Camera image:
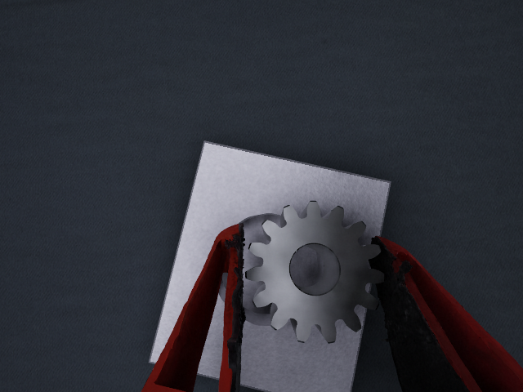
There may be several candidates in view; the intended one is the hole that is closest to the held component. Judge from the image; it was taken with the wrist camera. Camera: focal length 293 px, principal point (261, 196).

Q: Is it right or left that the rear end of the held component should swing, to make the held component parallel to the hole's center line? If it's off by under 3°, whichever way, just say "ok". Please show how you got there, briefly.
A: Leading end at (304, 266)
20 mm back along its center line: (312, 268)
If it were straight, that would be at (312, 275)
The difference has a component of 0.2 px left
At about 3.12 px/mm, that's 0.2 / 3.12 = 0.1 mm
Its rear end leans asin(0.1 / 20) = 0° that way
So: ok

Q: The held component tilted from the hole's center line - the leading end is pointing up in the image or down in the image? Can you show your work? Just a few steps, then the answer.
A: Leading end at (304, 266)
20 mm back along its center line: (312, 268)
If it were straight, that would be at (312, 275)
The difference has a component of 7.5 px up in the image
At about 3.18 px/mm, that's 7.5 / 3.18 = 2.4 mm
Its rear end leans asin(2.4 / 20) = 7° that way, so its leading end points down in the image
So: down

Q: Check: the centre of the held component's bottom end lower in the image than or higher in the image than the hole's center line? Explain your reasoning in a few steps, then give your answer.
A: Leading end at (304, 266), hole at (268, 268)
Gap along the axis ≈ 5.5 mm
Pushed straight in, it lands at (302, 264)
Its miss has a component of 4.1 px up in the image
Scale that way ≈ 2.5 px/mm
Offset = 4.1 / 2.5 = 1.6 mm
So: higher

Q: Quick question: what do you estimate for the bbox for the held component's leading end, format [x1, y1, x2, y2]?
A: [249, 212, 358, 324]

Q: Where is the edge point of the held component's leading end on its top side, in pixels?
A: (303, 212)

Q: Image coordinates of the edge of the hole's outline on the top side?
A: (268, 213)

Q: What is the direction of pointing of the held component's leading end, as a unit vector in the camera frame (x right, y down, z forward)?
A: [0.02, 0.21, 0.98]

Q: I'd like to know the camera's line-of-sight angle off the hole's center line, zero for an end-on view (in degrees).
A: 9°
